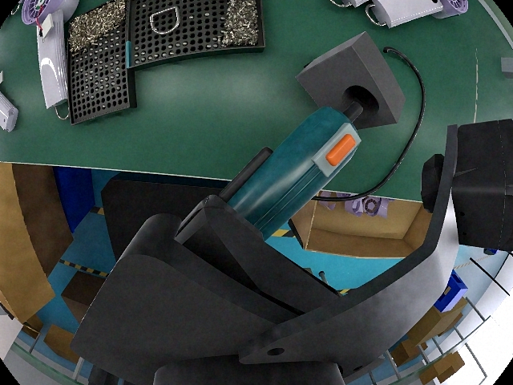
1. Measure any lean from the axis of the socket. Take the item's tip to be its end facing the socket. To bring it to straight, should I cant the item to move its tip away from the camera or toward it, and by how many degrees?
Tip away from the camera, 19.2°
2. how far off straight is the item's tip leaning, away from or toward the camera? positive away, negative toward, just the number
-19.2°
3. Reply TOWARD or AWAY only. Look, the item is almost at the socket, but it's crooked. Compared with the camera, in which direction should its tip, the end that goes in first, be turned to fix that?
AWAY
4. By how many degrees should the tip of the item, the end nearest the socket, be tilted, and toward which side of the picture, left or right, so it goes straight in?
10.1° to the left
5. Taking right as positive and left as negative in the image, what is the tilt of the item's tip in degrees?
10.1°
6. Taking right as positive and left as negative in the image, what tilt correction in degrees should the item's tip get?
-10.1°
